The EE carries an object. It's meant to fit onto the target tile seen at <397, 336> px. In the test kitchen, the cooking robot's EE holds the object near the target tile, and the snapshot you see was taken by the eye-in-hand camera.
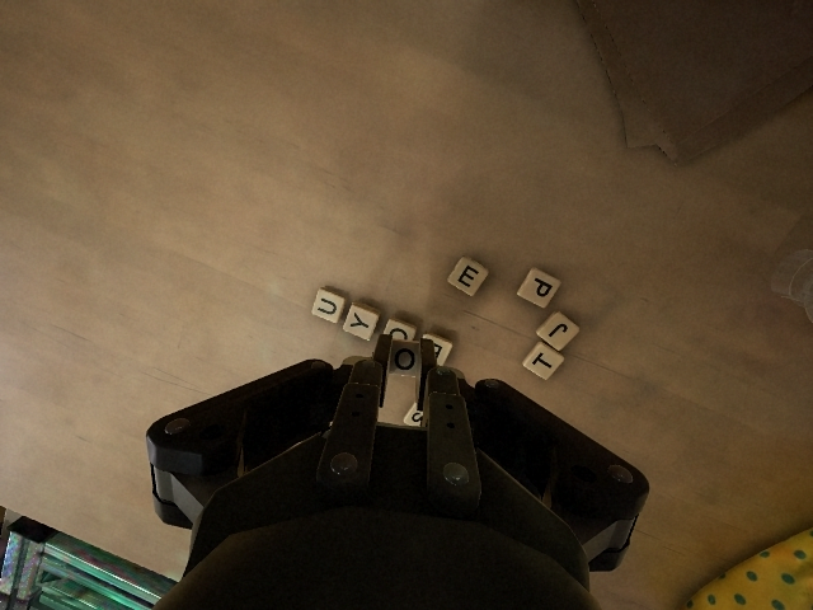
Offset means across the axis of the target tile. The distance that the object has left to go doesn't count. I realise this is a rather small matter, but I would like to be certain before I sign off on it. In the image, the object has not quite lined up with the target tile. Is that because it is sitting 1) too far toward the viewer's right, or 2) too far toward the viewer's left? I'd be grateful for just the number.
1
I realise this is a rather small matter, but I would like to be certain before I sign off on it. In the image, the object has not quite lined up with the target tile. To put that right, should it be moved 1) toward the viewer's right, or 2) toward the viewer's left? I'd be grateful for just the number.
2
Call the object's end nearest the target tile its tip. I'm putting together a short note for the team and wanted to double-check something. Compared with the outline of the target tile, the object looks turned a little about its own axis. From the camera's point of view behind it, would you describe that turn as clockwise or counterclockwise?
Counterclockwise
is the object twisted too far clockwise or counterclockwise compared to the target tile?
counterclockwise
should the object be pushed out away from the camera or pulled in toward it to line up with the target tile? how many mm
pushed out away from the camera, 3 mm
